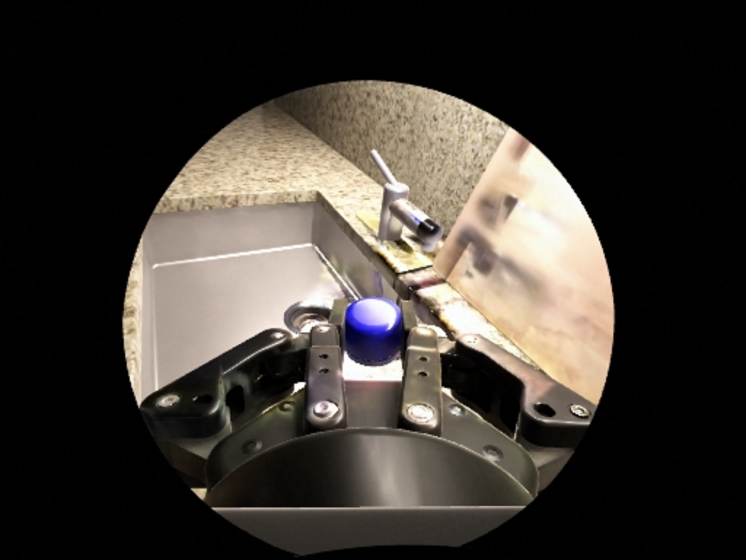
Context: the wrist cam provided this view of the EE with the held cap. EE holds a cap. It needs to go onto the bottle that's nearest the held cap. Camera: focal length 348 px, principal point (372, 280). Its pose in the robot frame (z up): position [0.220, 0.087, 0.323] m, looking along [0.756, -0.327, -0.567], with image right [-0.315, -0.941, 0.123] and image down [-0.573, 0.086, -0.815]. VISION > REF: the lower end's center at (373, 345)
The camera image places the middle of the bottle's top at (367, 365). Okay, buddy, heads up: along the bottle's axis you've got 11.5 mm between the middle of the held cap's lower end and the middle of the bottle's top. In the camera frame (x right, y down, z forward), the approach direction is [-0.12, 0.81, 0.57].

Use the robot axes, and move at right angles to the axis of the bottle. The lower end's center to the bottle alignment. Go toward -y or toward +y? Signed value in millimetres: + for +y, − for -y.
3.2
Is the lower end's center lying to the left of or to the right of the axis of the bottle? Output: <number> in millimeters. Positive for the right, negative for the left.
1.5
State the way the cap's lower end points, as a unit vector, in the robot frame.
[-0.06, -0.12, -0.99]
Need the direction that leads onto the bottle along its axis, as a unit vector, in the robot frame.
[0.00, 0.00, -1.00]
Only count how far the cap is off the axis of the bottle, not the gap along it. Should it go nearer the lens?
Yes
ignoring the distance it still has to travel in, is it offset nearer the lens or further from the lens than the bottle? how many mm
further from the lens, 4.4 mm
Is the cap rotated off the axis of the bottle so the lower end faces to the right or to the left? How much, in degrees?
8° right
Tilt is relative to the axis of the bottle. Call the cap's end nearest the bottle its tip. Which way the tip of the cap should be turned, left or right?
It should be turned to the left.
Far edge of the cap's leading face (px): (376, 326)
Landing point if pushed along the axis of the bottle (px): (370, 360)
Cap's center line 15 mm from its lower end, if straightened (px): (376, 325)
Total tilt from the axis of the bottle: 8°
